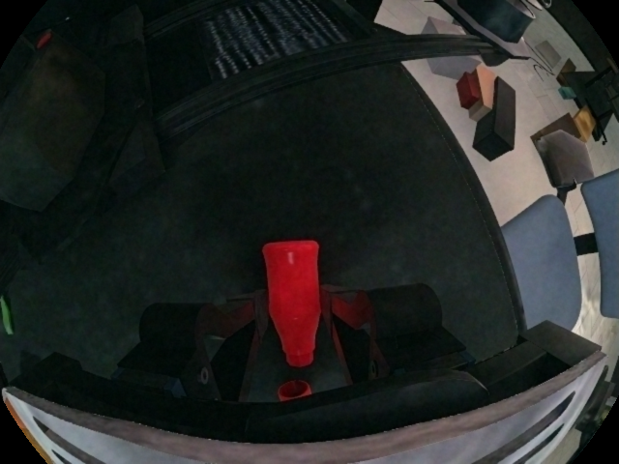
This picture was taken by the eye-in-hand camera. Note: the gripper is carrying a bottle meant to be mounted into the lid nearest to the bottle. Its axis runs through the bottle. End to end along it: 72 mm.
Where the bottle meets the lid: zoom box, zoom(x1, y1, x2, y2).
zoom(240, 280, 410, 450)
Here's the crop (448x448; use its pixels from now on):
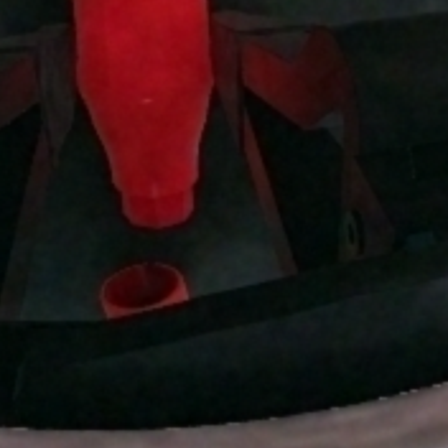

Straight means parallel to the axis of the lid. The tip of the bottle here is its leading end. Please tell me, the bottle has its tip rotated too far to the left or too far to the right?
Too far to the left.

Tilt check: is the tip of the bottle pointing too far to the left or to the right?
left

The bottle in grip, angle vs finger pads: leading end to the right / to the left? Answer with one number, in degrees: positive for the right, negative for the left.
-1

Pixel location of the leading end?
[158, 210]

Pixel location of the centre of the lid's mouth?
[140, 285]

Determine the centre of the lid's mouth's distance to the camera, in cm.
16.3 cm

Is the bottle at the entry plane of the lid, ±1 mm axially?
no

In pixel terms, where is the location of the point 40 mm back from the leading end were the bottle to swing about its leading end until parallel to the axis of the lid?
[117, 51]

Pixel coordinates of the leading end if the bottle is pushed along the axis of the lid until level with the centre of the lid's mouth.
[177, 278]
